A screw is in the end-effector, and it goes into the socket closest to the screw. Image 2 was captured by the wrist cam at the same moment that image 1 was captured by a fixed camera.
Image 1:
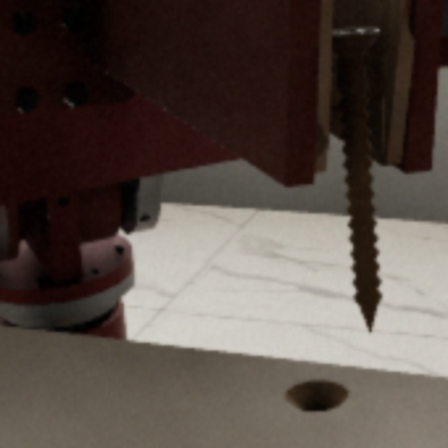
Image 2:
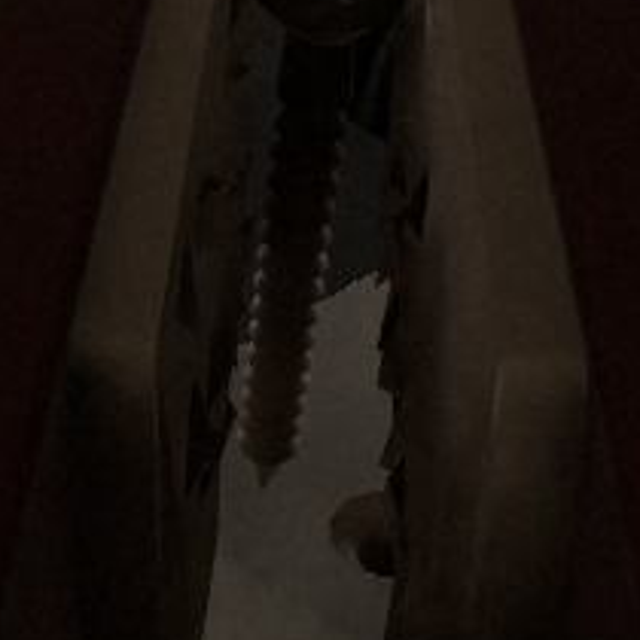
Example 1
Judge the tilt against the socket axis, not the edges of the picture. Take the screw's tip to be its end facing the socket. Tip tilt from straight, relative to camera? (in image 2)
7° away from the camera.
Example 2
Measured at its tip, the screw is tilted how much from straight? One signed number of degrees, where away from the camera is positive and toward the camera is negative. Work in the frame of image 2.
+7°
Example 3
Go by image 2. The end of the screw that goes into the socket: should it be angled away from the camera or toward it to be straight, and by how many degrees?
Toward the camera, 7°
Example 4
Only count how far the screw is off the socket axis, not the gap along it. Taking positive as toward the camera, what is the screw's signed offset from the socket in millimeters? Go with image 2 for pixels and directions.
+3.0 mm
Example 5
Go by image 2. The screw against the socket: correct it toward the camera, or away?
away
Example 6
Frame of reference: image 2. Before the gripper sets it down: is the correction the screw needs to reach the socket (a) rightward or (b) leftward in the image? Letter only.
a
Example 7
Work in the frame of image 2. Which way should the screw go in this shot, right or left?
It should go right.
